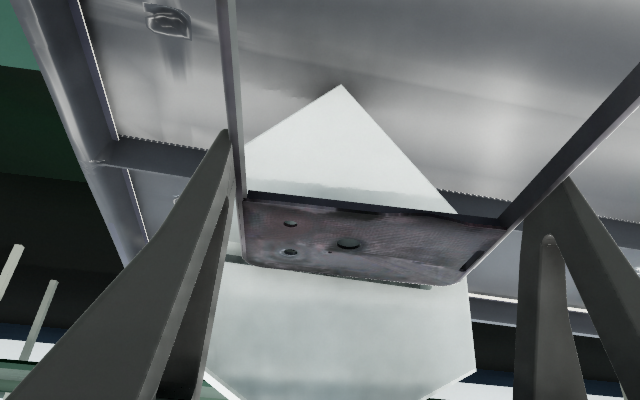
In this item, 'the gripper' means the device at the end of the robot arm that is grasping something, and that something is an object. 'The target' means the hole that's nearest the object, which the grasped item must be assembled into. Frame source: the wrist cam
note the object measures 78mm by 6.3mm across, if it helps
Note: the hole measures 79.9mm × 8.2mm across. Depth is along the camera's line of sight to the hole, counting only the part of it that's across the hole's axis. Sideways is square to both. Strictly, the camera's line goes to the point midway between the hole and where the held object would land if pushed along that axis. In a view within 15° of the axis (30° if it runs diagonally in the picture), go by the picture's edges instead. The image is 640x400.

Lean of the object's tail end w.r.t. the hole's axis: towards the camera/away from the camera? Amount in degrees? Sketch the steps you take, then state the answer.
If it were straight, the object would be seen about 27° from end-on
It's seen about 24° from end-on
Its tail end leans 27 - 24 = 3° towards the camera, so its leading end points away from the camera
Answer: Towards, 3 degrees

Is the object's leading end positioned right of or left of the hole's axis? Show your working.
Leading end at [350, 270], hole at [329, 266]
Gap along the axis ≈ 3.9 mm
Pushed straight in, it lands at [347, 274]
Its miss has a component of 19.5 px right
Scale that way ≈ 2.7 px/mm
Offset = 19.5 / 2.7 = 7.2 mm
Answer: Right

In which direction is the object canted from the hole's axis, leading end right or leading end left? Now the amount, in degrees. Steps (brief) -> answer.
Leading end at [350, 270]
50 mm back along its center line: [379, 200]
If it were straight, that would be at [394, 200]
The difference has a component of 12.7 px left
At about 3.7 px/mm, that's 12.7 / 3.7 = 3.4 mm
Its tail end leans asin(3.4 / 50) = 4° that way, so its leading end points right
Answer: Right, 4 degrees

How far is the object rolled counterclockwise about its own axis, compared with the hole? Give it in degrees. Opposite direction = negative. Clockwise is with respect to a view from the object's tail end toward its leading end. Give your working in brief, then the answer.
Across its leading end, its midline runs from [253, 259] to [444, 280]
Matched to the hole, that would run from [253, 259] to [444, 280]
So it's rolled about 0°
Answer: 0
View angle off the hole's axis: 26 degrees
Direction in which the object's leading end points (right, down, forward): [-0.10, 0.51, 0.85]
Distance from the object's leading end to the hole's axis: 7.2 mm
